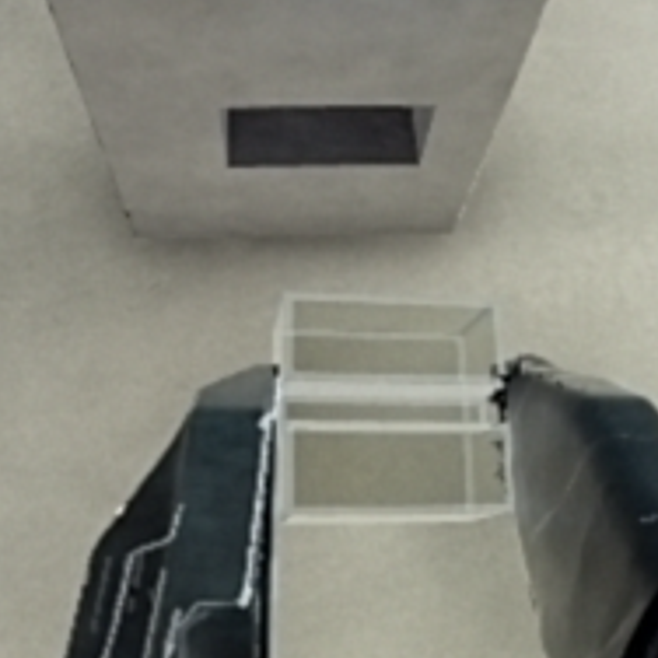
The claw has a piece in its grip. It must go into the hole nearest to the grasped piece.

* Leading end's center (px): (382, 315)
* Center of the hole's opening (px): (325, 137)
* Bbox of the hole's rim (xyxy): [218, 105, 436, 168]
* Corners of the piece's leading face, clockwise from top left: (284, 291), (498, 300), (463, 334), (272, 328)
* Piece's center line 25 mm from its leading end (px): (388, 497)
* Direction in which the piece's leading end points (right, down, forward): [0.00, -0.95, 0.32]
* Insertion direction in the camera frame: [-0.01, -0.94, 0.34]
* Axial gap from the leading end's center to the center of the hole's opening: 26.7 mm
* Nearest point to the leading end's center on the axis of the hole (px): (334, 307)
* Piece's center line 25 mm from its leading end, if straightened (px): (392, 496)
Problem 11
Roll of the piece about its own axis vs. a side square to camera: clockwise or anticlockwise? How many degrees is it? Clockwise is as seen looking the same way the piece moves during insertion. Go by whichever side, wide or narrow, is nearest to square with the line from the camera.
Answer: Clockwise, 14.0 degrees
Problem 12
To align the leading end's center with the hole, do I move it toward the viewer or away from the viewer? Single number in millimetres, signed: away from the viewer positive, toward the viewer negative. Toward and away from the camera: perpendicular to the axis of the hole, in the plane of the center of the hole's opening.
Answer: -4.1
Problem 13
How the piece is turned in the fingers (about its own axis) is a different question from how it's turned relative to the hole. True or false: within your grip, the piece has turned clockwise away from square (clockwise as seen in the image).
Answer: True
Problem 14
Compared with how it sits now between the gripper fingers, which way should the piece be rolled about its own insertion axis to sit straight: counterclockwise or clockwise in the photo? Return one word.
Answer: counterclockwise
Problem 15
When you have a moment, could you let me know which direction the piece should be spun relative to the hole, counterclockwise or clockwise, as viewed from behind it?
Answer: Counterclockwise
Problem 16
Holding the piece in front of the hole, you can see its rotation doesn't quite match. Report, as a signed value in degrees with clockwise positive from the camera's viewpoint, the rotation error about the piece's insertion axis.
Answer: +6.5 degrees
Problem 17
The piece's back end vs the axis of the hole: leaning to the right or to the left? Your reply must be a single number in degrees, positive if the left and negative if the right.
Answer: 1.1
